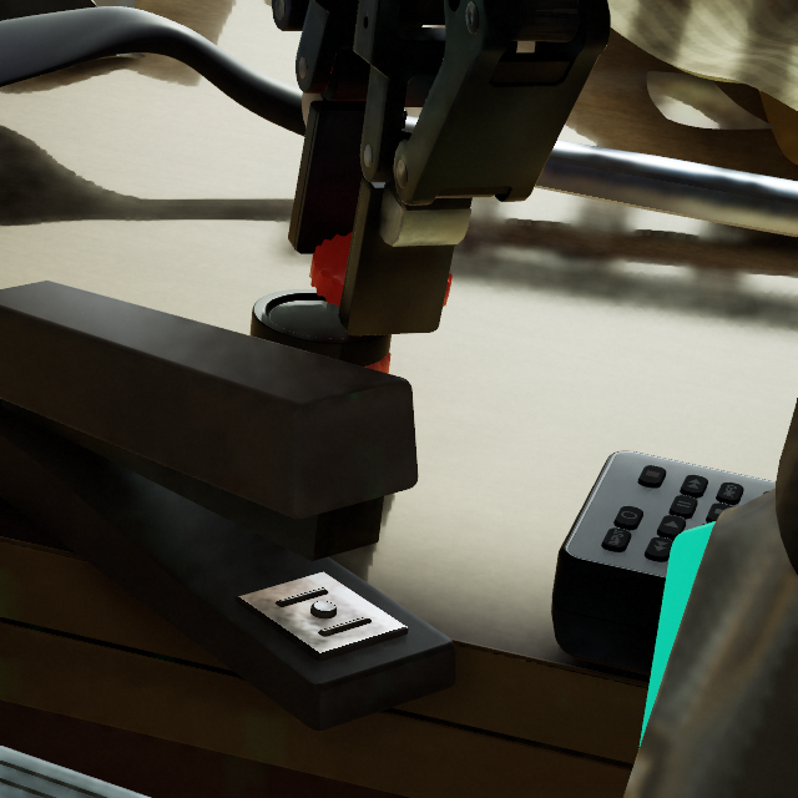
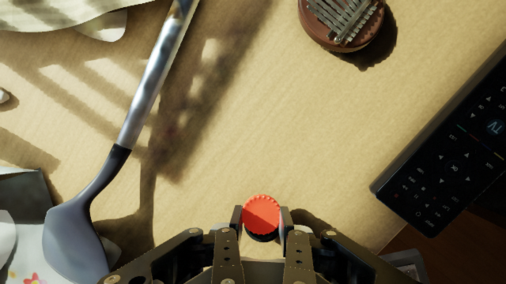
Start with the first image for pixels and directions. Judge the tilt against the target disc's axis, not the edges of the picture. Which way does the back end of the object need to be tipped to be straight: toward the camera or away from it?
The back end needs to be tipped away from the camera.

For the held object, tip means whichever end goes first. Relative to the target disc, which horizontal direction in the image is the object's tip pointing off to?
Left

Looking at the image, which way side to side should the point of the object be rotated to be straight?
Right

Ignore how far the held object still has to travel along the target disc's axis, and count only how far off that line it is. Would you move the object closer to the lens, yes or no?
Yes

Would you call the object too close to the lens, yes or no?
No

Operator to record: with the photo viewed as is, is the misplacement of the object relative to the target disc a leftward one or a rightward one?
Rightward
